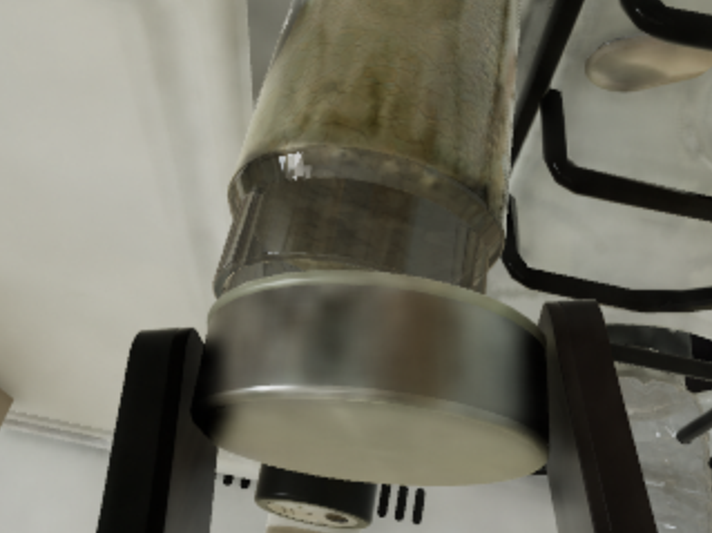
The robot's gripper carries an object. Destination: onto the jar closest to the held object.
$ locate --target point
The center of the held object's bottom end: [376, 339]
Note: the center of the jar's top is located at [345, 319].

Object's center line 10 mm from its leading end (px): [369, 417]
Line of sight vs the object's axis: 71°
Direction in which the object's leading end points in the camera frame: [0.09, -0.78, 0.62]
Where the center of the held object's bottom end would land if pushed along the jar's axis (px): [380, 318]

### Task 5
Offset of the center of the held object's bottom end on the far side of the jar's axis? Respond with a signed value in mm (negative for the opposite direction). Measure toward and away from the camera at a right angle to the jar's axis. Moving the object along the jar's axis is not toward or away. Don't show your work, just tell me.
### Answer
-3

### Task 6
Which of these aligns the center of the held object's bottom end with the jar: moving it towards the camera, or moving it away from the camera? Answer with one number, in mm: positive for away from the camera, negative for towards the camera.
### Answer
3

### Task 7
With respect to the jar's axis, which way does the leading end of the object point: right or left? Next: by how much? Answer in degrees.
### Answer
4° left

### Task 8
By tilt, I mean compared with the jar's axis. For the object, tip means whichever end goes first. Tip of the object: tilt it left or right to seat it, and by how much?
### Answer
Right by 4°

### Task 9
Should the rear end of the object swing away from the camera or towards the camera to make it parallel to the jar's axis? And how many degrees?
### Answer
1° towards
